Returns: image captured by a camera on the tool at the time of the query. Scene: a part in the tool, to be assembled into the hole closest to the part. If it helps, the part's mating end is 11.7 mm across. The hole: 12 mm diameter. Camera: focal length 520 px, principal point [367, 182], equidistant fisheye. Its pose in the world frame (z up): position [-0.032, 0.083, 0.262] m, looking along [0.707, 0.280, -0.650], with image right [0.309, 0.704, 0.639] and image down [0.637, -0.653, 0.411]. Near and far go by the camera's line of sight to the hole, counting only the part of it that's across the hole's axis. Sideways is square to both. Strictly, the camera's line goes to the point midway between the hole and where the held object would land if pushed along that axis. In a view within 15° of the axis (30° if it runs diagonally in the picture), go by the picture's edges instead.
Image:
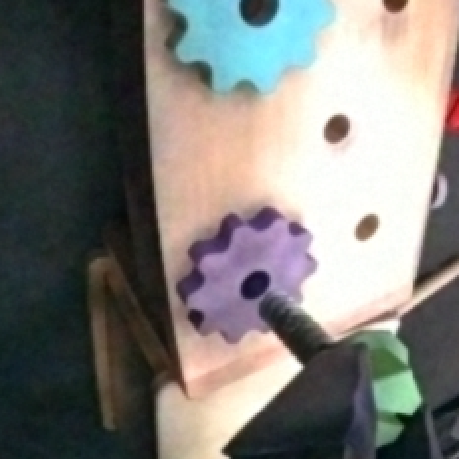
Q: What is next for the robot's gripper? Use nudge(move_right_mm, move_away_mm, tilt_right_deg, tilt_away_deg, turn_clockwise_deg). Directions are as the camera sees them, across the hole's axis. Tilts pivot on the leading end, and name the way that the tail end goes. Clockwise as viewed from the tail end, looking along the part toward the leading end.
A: nudge(-0.2, 6.7, 0, 11, 0)

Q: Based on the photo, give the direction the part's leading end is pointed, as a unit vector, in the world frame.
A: [0.19, 0.00, -0.98]

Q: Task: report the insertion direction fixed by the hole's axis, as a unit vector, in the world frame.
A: [0.00, 0.00, -1.00]
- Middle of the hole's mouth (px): [255, 285]
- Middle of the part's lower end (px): [272, 302]
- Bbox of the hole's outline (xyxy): [240, 270, 270, 299]
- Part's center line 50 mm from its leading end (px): [360, 394]
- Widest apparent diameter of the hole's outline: 34 px
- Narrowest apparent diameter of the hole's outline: 23 px
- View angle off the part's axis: 39°
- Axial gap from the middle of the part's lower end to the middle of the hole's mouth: 17 mm
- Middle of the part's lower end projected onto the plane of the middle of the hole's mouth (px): [247, 274]
